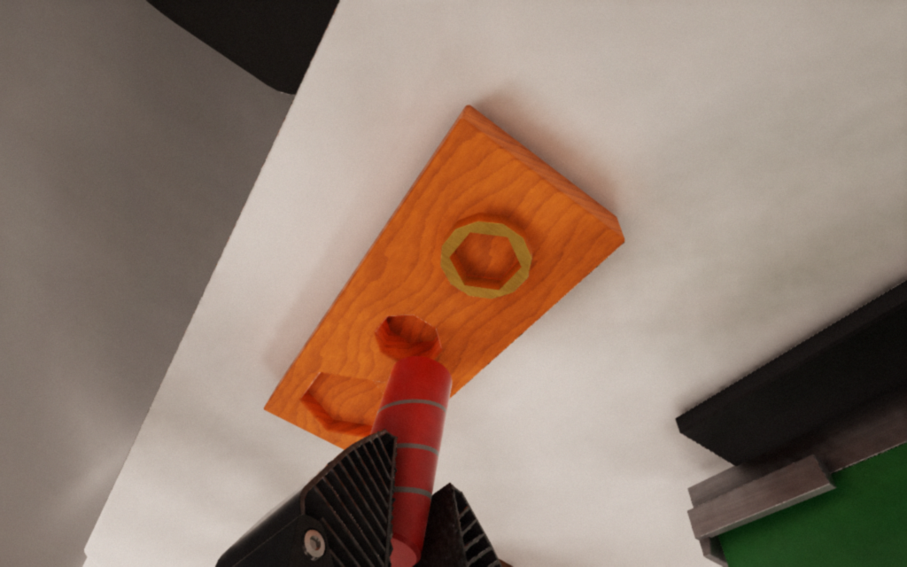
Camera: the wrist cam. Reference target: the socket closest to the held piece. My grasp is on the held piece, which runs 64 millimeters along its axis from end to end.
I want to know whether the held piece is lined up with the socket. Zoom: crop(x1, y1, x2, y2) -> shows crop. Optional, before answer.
crop(330, 270, 560, 500)
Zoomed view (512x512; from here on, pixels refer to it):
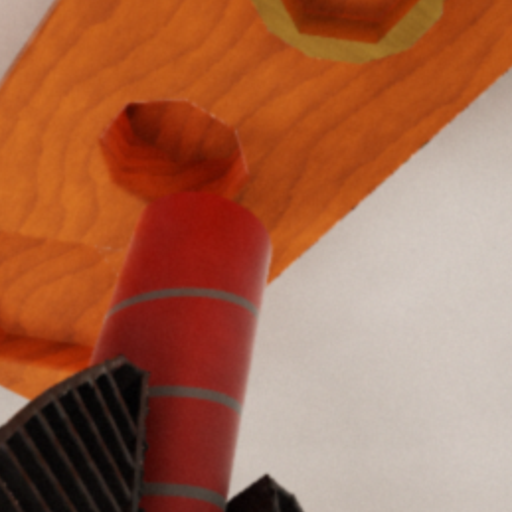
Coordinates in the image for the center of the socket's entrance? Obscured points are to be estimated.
[172, 158]
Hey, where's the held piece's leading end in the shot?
[204, 237]
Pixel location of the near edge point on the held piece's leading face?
[218, 191]
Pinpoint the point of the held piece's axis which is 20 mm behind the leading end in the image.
[179, 332]
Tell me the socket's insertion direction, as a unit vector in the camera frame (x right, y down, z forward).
[0.13, -0.57, 0.81]
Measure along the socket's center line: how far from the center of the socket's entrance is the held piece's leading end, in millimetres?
14.1 mm
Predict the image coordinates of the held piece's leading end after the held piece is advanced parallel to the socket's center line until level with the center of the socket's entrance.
[218, 181]
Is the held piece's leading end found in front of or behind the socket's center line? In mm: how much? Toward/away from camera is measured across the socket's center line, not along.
2.3 mm behind
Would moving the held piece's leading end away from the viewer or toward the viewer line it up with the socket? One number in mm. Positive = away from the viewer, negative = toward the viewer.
-2.3
